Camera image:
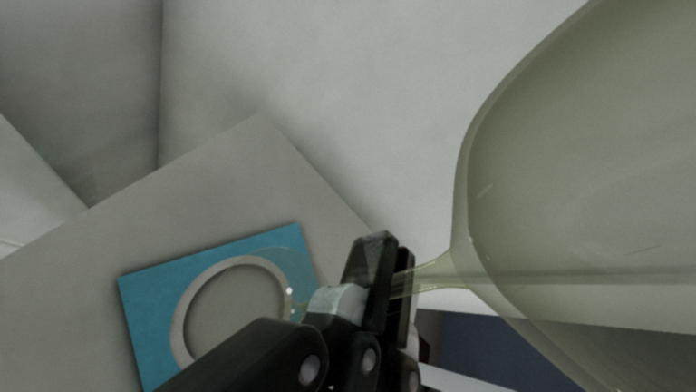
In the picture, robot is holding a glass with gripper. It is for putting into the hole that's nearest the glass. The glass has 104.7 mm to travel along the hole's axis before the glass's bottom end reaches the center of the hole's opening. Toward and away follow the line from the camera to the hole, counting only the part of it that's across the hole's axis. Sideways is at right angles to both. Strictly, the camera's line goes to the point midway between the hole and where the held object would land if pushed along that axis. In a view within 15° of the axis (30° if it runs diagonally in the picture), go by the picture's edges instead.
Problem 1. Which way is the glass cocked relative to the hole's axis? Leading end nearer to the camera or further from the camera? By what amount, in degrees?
Nearer, 2°

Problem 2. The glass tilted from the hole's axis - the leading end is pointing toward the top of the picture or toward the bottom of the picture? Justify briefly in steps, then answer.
Leading end at (281, 318)
50 mm back along its center line: (344, 300)
If it were straight, that would be at (335, 333)
The difference has a component of 34.4 px toward the top of the picture
At about 2.69 px/mm, that's 34.4 / 2.69 = 12.8 mm
Its tail end leans asin(12.8 / 50) = 15° that way, so its leading end points toward the bottom of the picture
Final answer: Down

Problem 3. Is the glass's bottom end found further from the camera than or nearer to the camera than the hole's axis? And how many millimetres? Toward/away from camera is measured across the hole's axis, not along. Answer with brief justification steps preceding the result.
Leading end at (281, 318), hole at (241, 311)
Gap along the axis ≈ 104.7 mm
Pushed straight in, it lands at (231, 304)
Its miss has a component of 11.9 px nearer to the camera
Scale that way ≈ 1.08 px/mm
Offset = 11.9 / 1.08 = 11.0 mm
Final answer: Nearer, 11.0 mm

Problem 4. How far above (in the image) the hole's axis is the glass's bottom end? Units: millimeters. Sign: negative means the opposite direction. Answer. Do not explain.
3.4

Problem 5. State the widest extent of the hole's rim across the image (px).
117 px

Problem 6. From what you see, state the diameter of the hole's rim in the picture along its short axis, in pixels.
89 px

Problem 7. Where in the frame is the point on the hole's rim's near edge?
(193, 297)

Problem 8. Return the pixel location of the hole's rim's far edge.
(280, 323)

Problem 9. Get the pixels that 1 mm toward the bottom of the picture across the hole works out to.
1.3

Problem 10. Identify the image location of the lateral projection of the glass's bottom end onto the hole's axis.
(295, 329)
